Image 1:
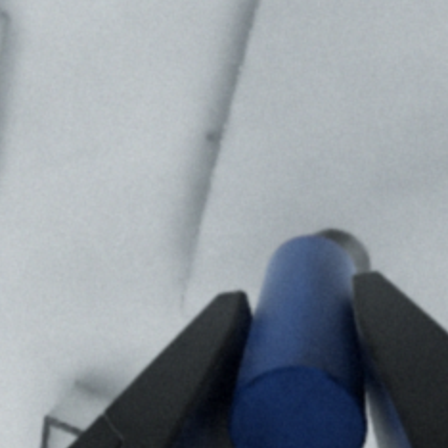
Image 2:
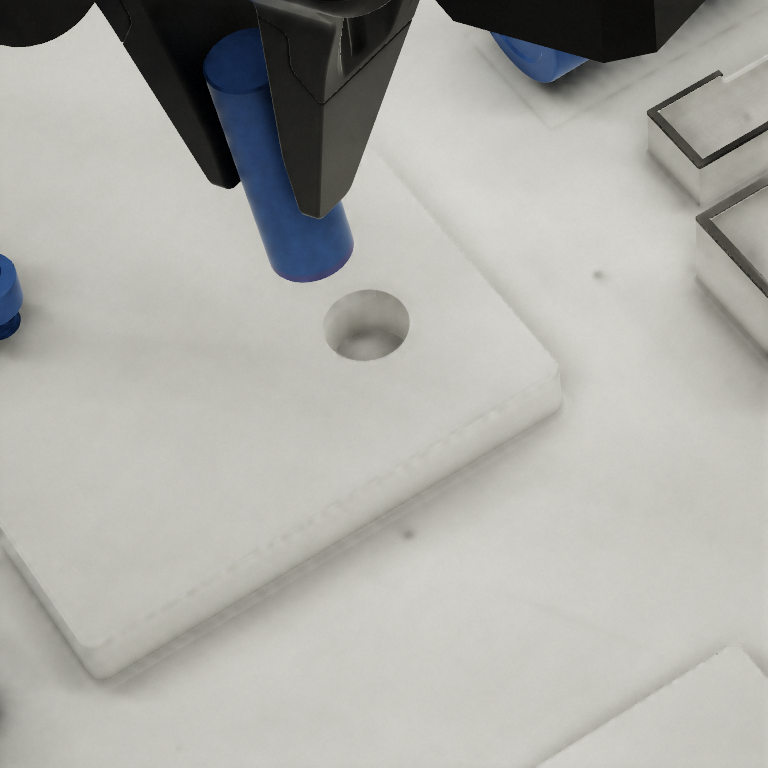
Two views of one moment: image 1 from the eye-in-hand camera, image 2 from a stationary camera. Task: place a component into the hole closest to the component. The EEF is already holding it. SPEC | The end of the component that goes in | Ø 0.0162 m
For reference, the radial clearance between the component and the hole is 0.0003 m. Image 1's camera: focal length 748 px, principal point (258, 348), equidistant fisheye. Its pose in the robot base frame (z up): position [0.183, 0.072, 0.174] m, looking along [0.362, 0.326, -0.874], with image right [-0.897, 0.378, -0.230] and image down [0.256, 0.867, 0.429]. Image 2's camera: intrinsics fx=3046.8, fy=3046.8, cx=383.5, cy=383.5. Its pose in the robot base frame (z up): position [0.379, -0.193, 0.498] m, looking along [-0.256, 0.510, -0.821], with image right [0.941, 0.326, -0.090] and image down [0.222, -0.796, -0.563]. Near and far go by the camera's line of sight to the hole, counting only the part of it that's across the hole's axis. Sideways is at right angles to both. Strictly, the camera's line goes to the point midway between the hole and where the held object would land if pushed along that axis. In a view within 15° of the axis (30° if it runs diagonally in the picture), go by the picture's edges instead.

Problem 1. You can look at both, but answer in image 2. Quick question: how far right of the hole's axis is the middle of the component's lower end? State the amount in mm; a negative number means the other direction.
-8
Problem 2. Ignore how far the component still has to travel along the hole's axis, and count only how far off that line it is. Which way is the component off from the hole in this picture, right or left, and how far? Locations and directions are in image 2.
Left, 8 mm
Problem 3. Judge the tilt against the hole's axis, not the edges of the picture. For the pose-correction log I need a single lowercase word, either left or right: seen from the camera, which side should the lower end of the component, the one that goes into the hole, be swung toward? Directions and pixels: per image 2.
left
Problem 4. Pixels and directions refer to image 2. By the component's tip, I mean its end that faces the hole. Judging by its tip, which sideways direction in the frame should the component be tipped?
Left
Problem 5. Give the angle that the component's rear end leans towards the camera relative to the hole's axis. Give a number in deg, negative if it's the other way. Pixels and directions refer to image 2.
-6
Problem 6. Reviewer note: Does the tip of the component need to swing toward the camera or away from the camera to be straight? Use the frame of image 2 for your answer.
The tip needs to swing 6° away from the camera.
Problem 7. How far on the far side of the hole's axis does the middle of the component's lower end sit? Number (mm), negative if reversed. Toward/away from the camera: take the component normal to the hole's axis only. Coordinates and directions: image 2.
-6
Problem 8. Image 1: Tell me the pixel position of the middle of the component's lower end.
(310, 278)
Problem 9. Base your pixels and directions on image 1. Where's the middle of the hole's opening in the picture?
(332, 266)
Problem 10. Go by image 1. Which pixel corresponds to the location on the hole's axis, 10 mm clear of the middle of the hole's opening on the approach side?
(325, 282)
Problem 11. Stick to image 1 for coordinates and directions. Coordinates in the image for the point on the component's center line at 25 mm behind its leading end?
(308, 337)
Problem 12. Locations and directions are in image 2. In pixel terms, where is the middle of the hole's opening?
(365, 324)
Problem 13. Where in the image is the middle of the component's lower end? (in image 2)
(311, 251)
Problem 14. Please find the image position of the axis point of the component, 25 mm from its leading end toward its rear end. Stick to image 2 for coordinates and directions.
(279, 158)
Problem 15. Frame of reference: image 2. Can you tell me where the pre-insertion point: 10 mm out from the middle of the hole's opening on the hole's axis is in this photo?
(360, 294)
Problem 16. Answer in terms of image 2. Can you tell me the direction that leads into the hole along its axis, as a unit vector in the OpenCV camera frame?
[0.09, 0.56, 0.82]
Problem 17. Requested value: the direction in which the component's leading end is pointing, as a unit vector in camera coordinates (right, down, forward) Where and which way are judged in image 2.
[0.21, 0.63, 0.75]
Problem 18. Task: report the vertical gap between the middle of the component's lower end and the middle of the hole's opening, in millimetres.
33
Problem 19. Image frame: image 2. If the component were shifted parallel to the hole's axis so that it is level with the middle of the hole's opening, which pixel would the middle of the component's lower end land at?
(330, 354)
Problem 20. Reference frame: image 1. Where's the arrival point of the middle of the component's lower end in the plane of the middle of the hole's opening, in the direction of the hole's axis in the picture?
(336, 224)
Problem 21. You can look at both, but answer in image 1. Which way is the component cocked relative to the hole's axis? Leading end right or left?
left
